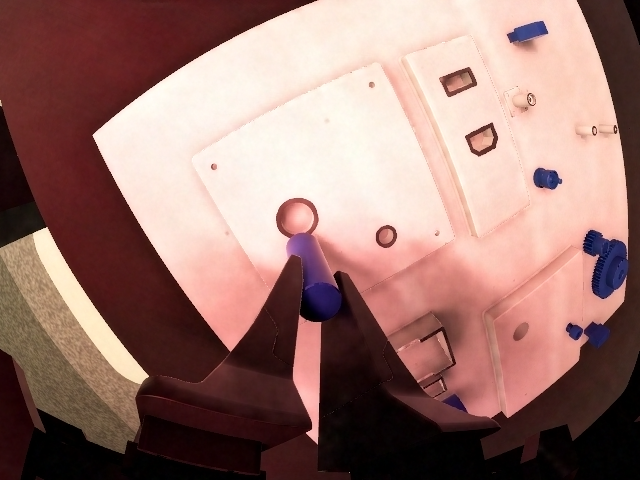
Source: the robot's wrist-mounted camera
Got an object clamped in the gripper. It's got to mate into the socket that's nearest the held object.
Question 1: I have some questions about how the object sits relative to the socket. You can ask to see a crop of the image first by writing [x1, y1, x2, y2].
[200, 140, 380, 320]
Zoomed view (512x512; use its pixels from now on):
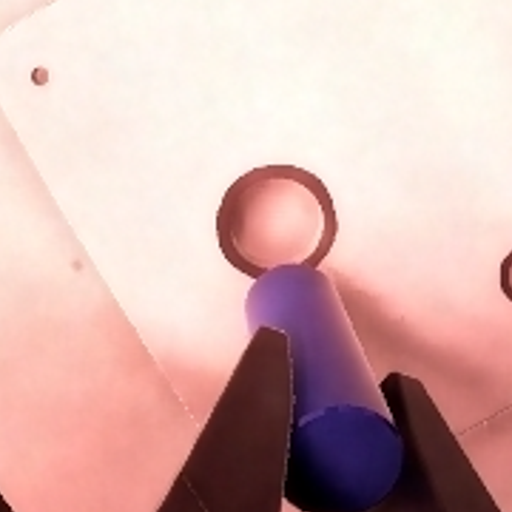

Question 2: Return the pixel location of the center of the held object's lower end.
(291, 306)

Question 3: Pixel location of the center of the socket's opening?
(276, 224)

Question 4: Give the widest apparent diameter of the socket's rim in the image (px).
95 px

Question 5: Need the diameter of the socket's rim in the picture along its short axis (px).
91 px

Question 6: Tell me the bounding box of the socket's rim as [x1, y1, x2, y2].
[229, 178, 323, 270]

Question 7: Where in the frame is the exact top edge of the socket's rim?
(275, 177)

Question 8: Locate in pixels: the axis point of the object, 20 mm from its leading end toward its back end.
(307, 357)

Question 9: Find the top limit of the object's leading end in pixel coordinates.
(291, 261)

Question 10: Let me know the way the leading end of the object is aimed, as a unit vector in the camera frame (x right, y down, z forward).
[-0.17, -0.35, 0.92]

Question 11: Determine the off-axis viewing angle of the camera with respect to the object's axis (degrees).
23 deg

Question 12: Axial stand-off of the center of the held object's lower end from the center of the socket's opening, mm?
Can't tell exactly when looking along the axis: about 6 to 23 mm. A side view would settle it.

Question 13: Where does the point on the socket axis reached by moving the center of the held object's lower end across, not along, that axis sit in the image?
(280, 241)

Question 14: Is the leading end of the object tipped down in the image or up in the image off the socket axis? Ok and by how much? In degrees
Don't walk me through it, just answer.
Up, 5 deg

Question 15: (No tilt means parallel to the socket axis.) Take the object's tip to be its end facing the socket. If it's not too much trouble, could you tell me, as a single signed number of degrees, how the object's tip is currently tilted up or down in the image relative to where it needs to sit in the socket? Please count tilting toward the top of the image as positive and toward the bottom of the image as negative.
+5°

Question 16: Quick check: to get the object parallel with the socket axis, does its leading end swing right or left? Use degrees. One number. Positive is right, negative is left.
2

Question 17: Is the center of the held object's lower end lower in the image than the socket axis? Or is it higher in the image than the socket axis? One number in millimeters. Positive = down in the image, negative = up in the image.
11.4

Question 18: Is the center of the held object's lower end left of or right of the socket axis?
Right

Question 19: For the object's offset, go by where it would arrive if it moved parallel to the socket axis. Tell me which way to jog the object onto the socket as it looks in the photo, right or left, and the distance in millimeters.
Left, 1.6 millimeters
